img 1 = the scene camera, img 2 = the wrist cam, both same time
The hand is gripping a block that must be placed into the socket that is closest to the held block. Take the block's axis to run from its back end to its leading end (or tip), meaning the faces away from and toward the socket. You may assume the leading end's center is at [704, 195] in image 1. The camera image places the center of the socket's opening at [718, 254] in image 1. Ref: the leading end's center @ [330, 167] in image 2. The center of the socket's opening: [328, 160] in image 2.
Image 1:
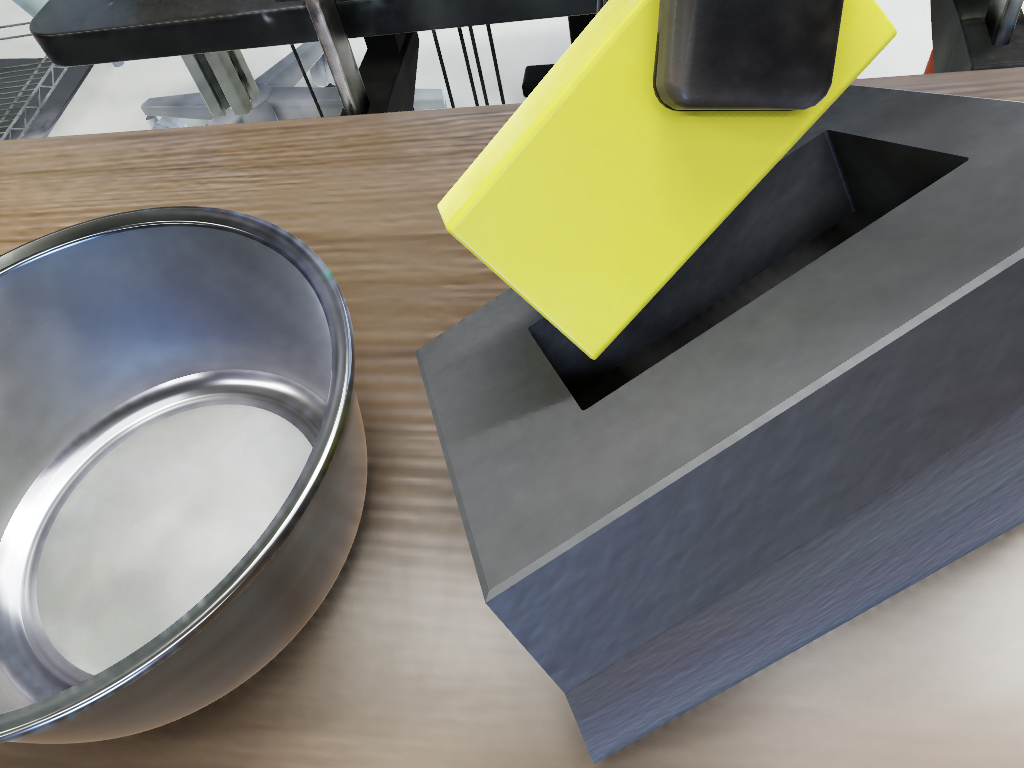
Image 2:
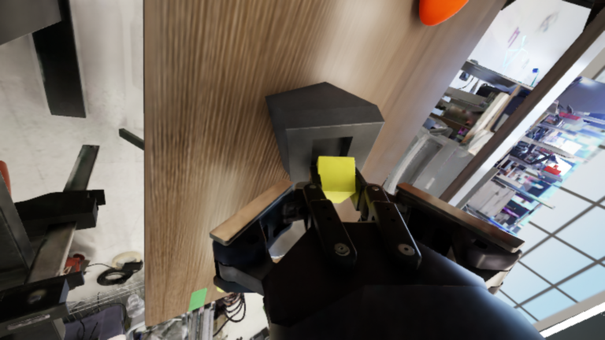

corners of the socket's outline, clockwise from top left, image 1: [526, 328], [826, 129], [972, 157], [582, 411]
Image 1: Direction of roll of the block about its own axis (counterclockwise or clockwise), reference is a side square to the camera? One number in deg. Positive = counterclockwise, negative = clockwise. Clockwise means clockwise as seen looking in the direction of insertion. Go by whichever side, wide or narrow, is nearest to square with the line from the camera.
11
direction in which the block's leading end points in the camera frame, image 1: [0.73, 0.60, 0.32]
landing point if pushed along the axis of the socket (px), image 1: [728, 248]
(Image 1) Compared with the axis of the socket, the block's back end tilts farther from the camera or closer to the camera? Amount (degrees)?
farther, 3°
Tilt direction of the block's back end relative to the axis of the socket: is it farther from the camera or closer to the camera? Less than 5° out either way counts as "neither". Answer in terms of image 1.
neither
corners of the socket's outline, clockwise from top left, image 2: [312, 139], [353, 136], [340, 176], [309, 178]
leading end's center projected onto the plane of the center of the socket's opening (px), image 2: [328, 159]
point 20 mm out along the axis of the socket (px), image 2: [332, 177]
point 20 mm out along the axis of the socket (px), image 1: [667, 147]
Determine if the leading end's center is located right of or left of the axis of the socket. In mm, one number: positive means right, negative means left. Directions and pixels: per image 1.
1.8
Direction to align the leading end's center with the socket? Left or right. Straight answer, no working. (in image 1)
left
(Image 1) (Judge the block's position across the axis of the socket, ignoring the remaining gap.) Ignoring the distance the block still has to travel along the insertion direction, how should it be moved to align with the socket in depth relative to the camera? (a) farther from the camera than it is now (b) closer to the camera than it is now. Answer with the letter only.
b
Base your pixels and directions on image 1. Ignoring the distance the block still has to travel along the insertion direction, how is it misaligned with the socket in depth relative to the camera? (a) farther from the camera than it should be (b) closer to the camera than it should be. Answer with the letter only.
a
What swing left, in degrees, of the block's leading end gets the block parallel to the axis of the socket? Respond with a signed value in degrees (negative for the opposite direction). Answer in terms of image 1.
17
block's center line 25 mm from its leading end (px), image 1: [592, 79]
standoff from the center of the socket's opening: 10.1 mm
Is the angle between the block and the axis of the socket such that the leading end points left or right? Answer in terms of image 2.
right
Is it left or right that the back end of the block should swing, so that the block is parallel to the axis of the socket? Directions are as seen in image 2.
right
